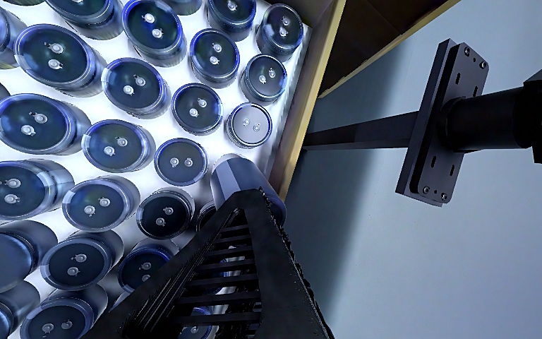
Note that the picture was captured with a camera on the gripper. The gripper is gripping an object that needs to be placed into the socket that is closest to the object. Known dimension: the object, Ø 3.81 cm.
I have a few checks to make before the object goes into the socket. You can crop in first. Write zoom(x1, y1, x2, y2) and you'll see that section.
zoom(190, 140, 290, 240)
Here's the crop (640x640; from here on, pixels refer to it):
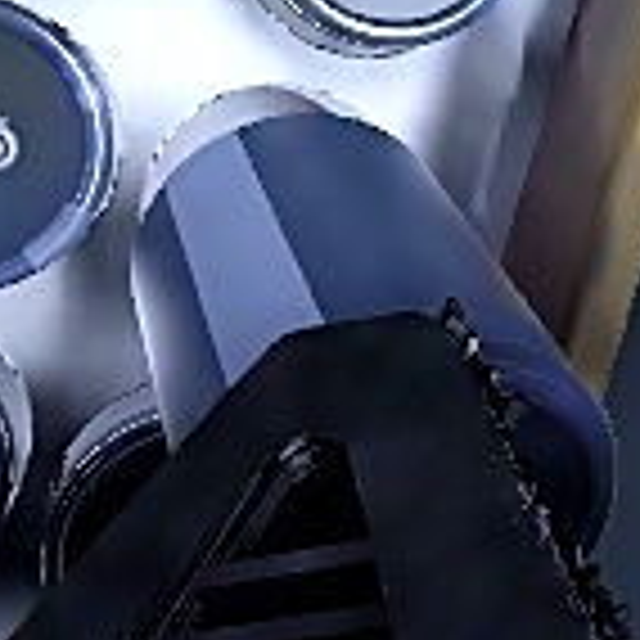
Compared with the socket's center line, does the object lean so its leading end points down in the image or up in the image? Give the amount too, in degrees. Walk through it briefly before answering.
Leading end at (293, 252)
10 mm back along its center line: (314, 295)
If it were straight, that would be at (304, 264)
The difference has a component of 33.6 px down in the image
At about 8.68 px/mm, that's 33.6 / 8.68 = 3.9 mm
Its tail end leans asin(3.9 / 10) = 23° that way, so its leading end points up in the image
Answer: up, 23°
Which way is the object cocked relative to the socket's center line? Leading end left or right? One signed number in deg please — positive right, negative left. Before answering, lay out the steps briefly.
Leading end at (293, 252)
10 mm back along its center line: (314, 295)
If it were straight, that would be at (304, 264)
The difference has a component of 10.4 px right
At about 8.85 px/mm, that's 10.4 / 8.85 = 1.2 mm
Its tail end leans asin(1.2 / 10) = 7° that way, so its leading end points left
Answer: -7
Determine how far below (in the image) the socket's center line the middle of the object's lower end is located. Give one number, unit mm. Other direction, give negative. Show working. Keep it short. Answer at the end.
Leading end at (293, 252), socket at (280, 216)
Gap along the axis ≈ 33.7 mm
Pushed straight in, it lands at (266, 221)
Its miss has a component of 4.0 px down in the image
Scale that way ≈ 6.65 px/mm
Offset = 4.0 / 6.65 = 0.6 mm
Answer: 0.6
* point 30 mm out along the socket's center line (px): (306, 242)
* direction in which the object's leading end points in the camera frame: [-0.39, -0.46, 0.80]
